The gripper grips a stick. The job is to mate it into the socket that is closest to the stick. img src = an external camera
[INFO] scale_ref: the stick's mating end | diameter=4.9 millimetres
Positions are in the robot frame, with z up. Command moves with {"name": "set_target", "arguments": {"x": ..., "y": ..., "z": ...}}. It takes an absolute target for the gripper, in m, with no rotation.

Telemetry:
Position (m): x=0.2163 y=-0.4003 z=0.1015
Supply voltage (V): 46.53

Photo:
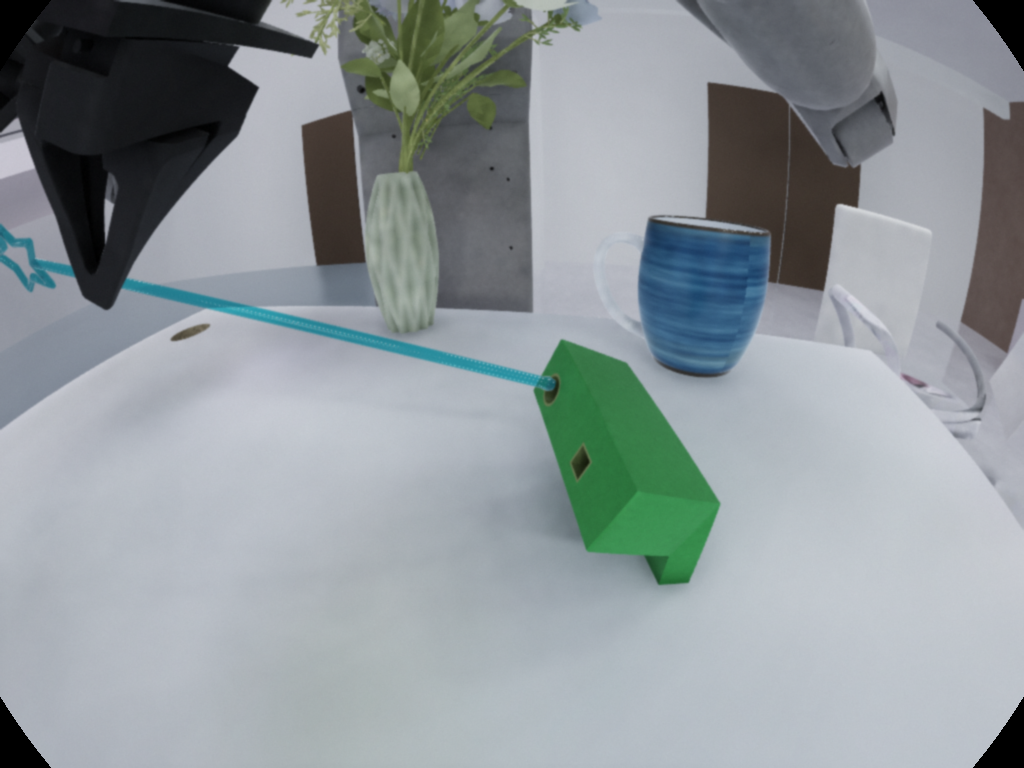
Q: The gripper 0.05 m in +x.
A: {"name": "set_target", "arguments": {"x": 0.2663, "y": -0.4003, "z": 0.1015}}
